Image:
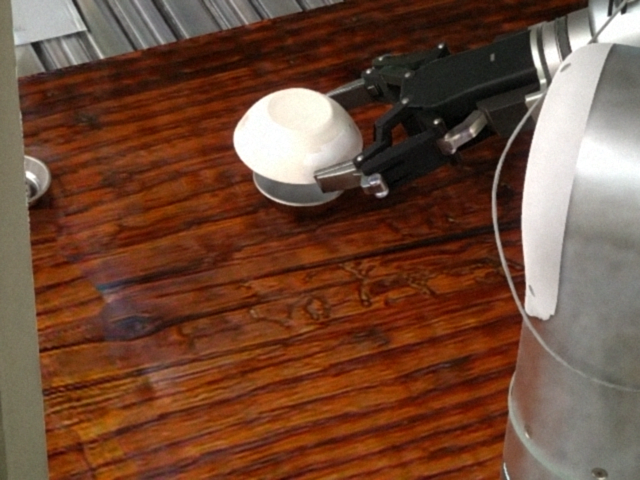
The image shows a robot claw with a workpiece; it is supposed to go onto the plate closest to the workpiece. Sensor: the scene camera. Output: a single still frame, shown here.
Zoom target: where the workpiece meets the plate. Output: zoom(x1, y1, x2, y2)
zoom(210, 40, 390, 220)
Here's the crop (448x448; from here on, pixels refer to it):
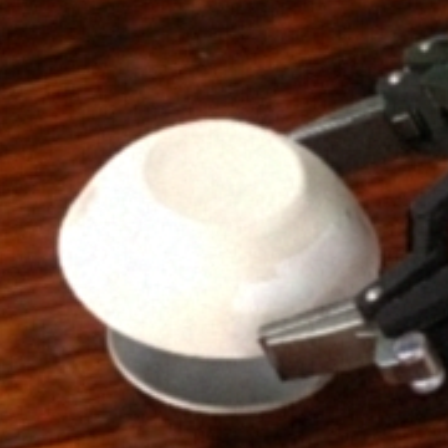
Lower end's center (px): [219, 252]
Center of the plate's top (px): [227, 333]
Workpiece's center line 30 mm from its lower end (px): [221, 178]
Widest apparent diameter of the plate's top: 242 px
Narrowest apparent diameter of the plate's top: 152 px
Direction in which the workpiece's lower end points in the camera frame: [-0.03, 0.72, 0.69]
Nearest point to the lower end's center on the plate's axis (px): [230, 244]
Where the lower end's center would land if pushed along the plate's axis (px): [216, 341]
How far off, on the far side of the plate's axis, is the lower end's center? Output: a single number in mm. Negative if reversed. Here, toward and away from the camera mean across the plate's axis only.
-4.2
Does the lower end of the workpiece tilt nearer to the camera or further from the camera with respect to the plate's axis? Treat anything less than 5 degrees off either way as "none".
none
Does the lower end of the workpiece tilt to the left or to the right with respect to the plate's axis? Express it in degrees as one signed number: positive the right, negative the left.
0
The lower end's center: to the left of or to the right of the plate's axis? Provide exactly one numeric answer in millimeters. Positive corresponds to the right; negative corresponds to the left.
-3.4
